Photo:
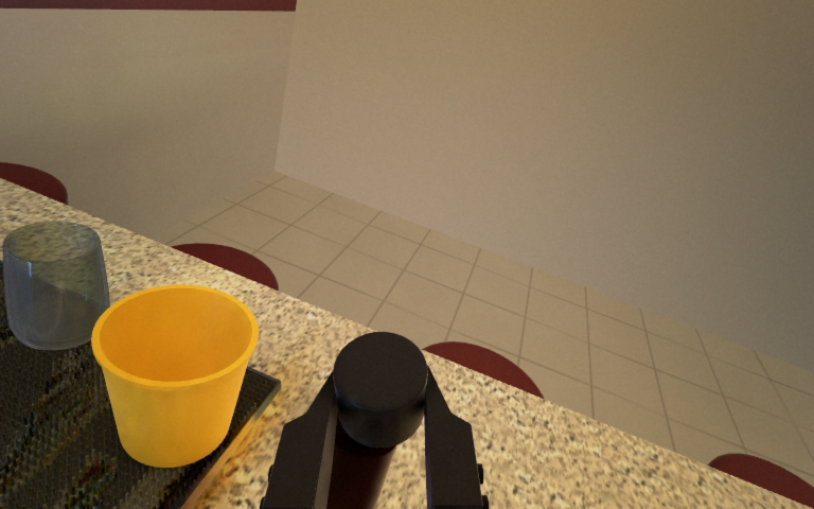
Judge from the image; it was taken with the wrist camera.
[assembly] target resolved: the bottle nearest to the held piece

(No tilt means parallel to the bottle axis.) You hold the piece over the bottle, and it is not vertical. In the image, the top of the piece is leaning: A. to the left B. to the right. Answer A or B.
A
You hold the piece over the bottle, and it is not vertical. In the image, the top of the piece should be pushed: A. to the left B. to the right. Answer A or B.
B
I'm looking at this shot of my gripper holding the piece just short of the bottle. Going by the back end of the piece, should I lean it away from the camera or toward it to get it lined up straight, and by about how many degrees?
Away from the camera, 15°
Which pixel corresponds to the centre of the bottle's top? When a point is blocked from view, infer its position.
(364, 423)
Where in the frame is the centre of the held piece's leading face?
(381, 406)
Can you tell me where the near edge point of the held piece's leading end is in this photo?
(370, 447)
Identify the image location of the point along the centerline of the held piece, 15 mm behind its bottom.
(380, 382)
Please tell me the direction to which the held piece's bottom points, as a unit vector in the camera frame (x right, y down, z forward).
[-0.02, 0.73, 0.68]
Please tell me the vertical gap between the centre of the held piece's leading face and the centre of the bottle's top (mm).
10.4
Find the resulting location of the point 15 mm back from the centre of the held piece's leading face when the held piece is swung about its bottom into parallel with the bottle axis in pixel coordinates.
(391, 376)
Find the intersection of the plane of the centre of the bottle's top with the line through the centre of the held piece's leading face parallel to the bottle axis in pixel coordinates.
(375, 425)
